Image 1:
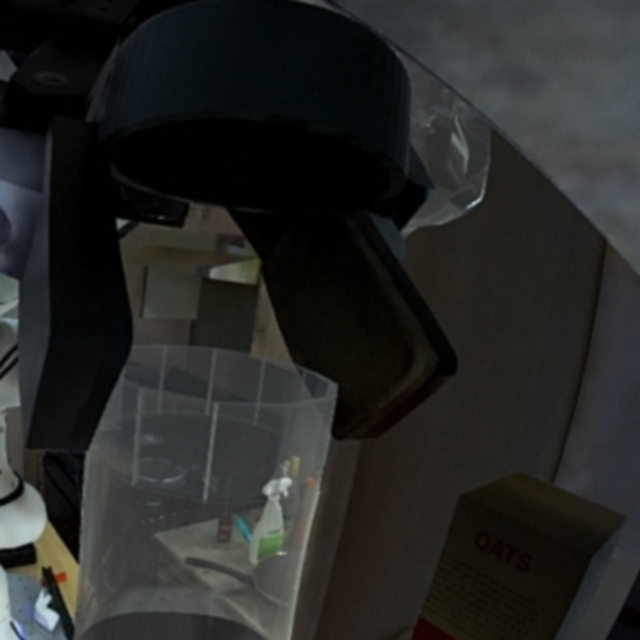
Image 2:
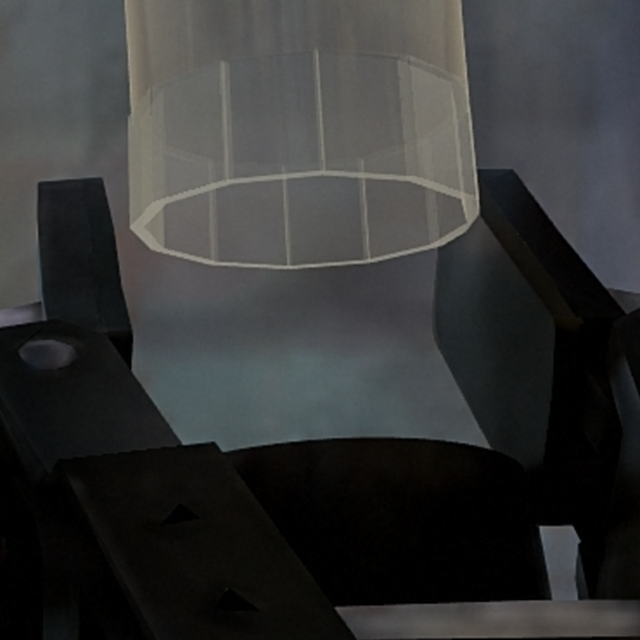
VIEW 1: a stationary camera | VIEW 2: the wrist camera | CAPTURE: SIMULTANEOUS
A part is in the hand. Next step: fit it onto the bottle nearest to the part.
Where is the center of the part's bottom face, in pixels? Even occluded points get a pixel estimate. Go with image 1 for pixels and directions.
(249, 176)

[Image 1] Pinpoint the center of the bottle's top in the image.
(215, 368)

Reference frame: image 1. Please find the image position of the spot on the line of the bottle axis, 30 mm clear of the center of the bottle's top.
(245, 156)

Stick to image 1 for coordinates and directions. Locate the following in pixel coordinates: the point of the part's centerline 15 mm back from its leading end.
(260, 78)

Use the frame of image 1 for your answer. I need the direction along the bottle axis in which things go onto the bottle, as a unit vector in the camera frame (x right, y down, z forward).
[-0.14, 0.96, 0.23]

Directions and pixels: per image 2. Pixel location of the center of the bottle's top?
(303, 225)

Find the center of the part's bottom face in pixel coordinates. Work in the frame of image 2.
(313, 497)

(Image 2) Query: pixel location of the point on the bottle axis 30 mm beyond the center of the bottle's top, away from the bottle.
(320, 527)

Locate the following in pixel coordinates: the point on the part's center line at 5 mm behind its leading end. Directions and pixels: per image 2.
(319, 548)

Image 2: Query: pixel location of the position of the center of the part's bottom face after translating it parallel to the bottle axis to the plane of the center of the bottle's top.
(299, 231)

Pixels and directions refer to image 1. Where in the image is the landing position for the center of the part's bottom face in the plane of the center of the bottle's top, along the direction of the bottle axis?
(222, 373)

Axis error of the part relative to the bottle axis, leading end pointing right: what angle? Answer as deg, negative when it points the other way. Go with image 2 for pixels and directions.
-3

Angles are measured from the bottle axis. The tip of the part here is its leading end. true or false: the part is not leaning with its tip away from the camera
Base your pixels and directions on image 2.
false

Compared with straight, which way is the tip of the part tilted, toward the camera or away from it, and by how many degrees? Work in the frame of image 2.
Away from the camera, 8°

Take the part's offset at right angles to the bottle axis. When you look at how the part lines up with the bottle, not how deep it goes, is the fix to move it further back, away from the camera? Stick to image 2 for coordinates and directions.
No

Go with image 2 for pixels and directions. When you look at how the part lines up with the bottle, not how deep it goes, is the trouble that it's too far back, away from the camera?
Yes
